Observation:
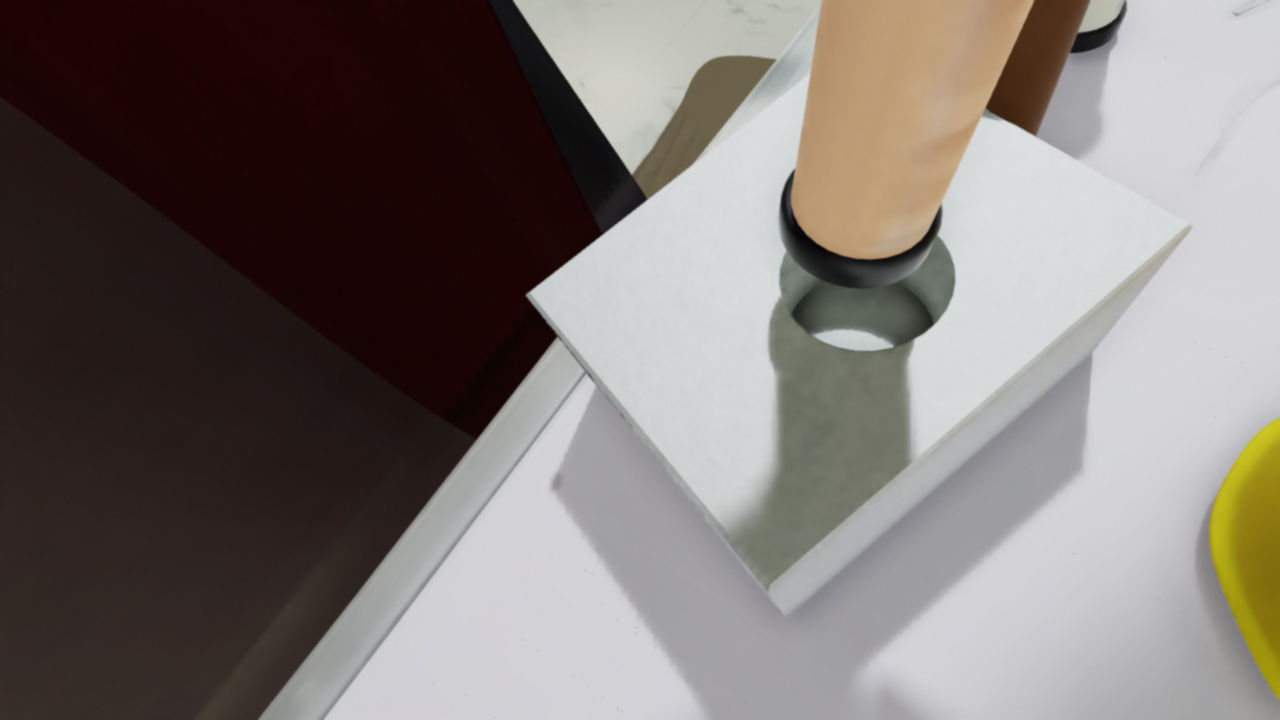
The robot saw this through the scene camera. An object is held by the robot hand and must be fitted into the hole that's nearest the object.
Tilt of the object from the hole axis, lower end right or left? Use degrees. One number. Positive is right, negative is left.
-10
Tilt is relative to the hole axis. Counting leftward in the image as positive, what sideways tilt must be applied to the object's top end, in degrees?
10°
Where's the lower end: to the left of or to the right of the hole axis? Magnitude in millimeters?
left, 1.7 mm
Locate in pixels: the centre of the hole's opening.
(864, 275)
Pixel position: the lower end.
(853, 226)
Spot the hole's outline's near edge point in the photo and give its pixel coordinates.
(859, 350)
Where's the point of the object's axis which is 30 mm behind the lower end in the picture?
(931, 6)
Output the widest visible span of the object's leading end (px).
155 px
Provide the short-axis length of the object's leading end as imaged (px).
122 px
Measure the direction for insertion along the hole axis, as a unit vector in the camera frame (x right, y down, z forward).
[0.25, 0.42, 0.87]
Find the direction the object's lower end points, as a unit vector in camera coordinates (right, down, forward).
[0.07, 0.43, 0.90]
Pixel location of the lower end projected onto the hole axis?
(868, 225)
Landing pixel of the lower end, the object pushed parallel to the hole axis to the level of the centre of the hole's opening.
(850, 276)
